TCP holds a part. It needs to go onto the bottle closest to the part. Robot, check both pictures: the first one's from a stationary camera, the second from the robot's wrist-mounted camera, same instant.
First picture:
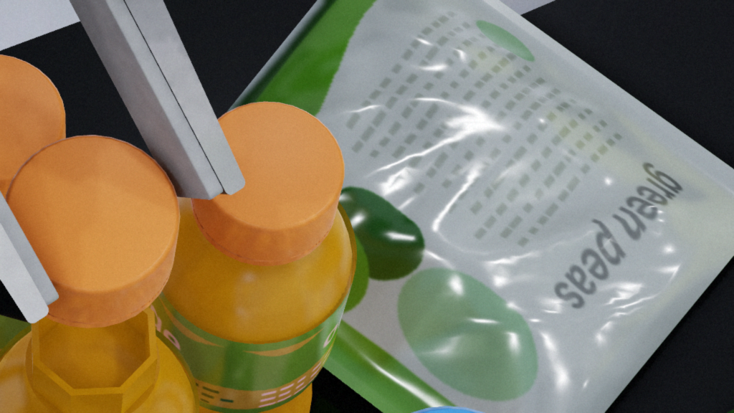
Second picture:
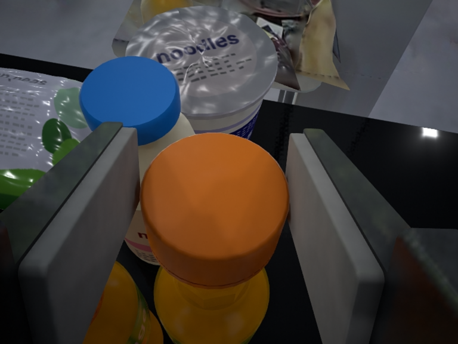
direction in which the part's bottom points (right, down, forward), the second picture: [-0.06, 0.56, 0.83]
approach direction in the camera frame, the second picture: [-0.04, 0.51, 0.86]
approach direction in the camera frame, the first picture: [-0.14, 0.46, 0.88]
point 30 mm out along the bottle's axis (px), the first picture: x=98, y=274
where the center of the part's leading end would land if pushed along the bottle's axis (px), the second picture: x=212, y=268
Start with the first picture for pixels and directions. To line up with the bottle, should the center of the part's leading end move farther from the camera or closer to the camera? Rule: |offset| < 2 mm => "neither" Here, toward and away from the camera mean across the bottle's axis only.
closer
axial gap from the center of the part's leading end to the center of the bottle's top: 36 mm
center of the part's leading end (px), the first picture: x=88, y=249
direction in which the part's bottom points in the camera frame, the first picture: [-0.16, 0.41, 0.90]
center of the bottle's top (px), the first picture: x=94, y=337
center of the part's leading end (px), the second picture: x=213, y=225
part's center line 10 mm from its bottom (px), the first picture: x=90, y=228
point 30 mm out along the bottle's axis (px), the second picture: x=213, y=222
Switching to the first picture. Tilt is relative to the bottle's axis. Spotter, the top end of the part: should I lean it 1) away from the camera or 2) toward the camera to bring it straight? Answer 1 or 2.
1
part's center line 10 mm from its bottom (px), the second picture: x=214, y=205
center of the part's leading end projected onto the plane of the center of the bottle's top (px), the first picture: x=85, y=326
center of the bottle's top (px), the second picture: x=212, y=258
